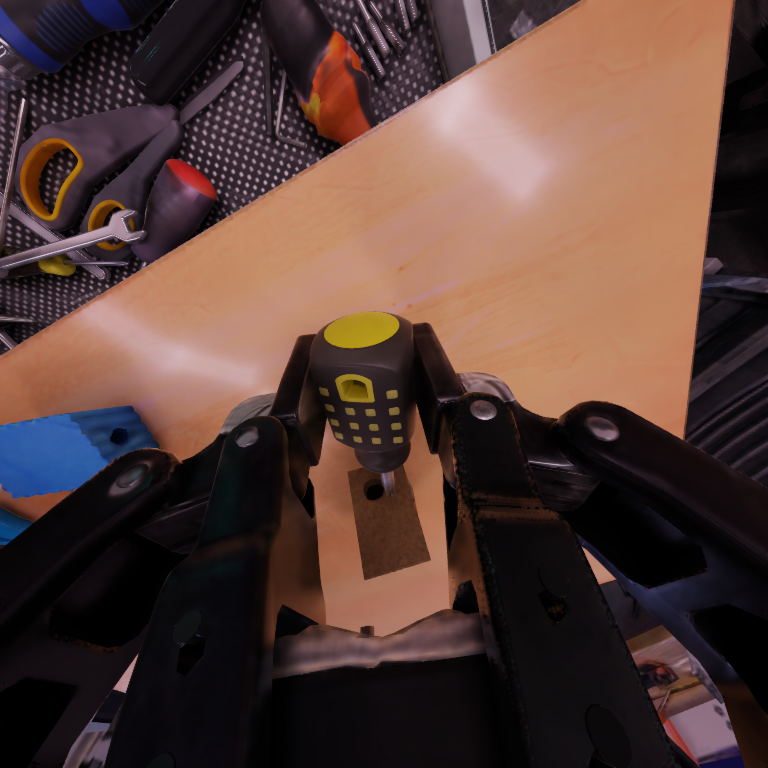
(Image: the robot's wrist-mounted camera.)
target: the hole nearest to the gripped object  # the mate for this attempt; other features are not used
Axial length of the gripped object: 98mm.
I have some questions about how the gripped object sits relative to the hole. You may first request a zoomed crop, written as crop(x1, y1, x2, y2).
crop(340, 430, 450, 540)
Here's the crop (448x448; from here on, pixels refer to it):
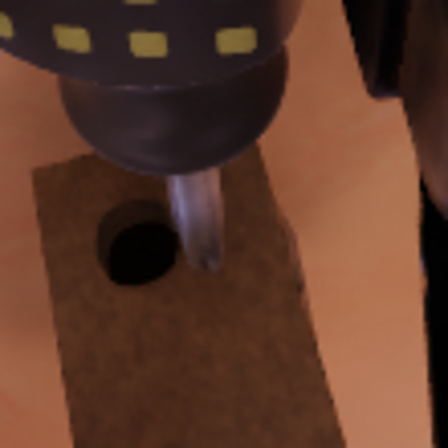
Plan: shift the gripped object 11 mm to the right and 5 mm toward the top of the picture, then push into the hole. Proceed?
No. That move goes the wrong way. Tilt the gripped object's back end 14° toward the bottom of the picture, pivoting on its leading end. Shift the gripped object 11 mm to the left and 5 mm toward the top of the picture. Then slide it straight in.
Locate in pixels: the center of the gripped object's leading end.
[209, 264]
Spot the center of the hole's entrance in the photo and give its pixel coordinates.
[137, 241]
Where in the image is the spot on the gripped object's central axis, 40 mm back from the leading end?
[177, 76]
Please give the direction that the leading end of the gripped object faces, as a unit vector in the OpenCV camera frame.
[0.10, 0.76, 0.64]
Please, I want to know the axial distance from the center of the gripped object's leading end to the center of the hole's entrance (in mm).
10 mm
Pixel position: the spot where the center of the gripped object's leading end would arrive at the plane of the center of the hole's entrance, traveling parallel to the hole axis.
[213, 281]
